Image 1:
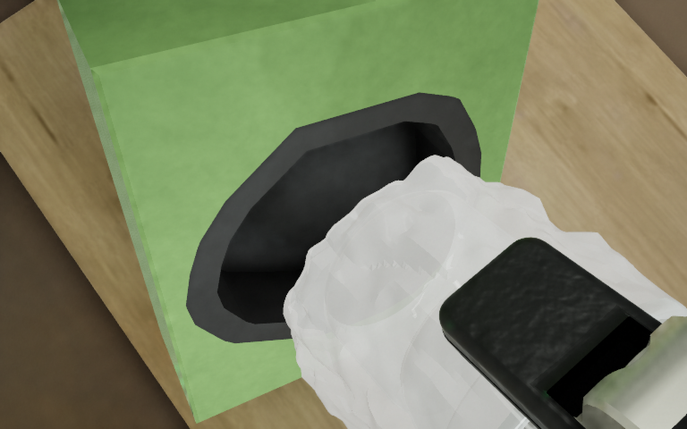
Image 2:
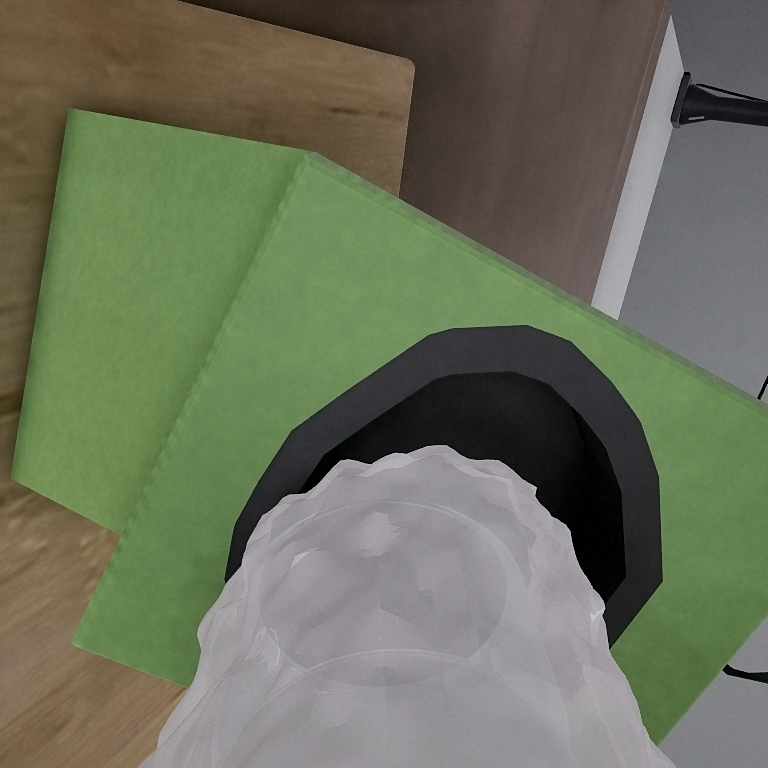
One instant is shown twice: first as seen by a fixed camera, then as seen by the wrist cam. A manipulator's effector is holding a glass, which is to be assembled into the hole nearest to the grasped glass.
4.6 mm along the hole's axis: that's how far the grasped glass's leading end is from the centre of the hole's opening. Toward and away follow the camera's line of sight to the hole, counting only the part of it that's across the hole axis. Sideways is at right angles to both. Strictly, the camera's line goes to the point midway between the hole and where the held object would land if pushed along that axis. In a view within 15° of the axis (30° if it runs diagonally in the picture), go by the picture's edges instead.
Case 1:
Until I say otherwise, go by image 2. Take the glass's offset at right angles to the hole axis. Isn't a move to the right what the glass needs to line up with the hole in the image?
Yes

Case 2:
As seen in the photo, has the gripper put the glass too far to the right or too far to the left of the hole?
It has put it too far to the left.

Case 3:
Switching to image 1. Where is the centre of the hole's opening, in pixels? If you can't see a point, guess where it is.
(347, 235)

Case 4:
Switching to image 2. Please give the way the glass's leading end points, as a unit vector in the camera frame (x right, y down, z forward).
[-0.04, -0.44, 0.90]

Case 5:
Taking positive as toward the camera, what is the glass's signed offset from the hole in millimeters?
-1.6 mm

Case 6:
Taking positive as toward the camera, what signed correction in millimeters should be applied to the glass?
+1.6 mm

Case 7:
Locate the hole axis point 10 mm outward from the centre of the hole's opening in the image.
(467, 593)

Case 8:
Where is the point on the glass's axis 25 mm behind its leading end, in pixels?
(412, 739)

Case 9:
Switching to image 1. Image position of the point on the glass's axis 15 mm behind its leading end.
(426, 297)

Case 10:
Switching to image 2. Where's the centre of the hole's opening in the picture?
(457, 554)

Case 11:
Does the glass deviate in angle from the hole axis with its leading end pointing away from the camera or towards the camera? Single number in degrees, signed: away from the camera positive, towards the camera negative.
-6.9

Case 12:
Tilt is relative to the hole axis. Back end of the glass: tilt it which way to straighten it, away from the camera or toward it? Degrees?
Toward the camera, 6.9°

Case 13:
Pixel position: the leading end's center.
(399, 591)

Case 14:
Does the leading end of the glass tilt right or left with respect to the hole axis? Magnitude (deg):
Right, 1.3 deg

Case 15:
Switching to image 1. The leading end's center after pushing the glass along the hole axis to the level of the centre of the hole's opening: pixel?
(374, 245)

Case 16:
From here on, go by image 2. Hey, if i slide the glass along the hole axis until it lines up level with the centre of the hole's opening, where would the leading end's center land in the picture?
(397, 574)

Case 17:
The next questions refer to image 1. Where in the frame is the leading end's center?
(384, 258)

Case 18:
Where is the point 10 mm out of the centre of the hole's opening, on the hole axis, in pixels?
(368, 264)

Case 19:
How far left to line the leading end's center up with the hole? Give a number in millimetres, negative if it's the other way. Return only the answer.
3.6

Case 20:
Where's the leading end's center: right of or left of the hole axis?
Right
